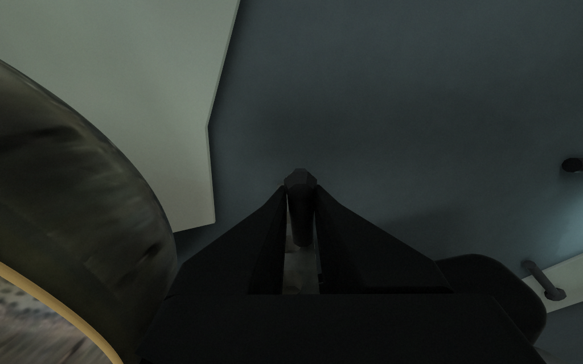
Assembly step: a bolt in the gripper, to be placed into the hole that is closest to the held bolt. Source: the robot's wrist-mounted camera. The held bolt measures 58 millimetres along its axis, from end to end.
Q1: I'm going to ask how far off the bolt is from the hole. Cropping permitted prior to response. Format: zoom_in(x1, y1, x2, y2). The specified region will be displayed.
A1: zoom_in(240, 140, 380, 280)
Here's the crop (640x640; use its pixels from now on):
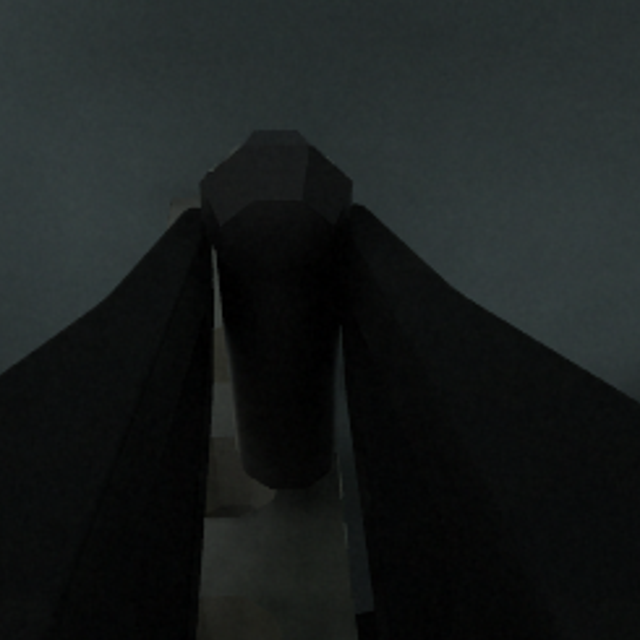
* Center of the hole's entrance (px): (227, 475)
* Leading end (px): (286, 447)
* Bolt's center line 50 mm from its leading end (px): (277, 198)
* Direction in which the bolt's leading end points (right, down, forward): [0.06, 0.79, 0.61]
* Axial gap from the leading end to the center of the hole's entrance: 5.9 mm
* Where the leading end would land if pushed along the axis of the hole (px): (288, 474)
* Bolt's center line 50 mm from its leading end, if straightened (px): (271, 166)

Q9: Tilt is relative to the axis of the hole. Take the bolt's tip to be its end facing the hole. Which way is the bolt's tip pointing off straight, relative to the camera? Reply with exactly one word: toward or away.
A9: away

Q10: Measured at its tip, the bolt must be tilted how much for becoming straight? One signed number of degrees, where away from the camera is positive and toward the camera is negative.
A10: -9°

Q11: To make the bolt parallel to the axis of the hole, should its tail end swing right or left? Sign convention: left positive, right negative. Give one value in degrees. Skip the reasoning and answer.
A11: 0

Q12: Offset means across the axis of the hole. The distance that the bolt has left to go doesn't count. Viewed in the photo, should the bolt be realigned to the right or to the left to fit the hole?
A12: Left

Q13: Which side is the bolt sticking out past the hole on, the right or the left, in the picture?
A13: right
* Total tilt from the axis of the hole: 9°
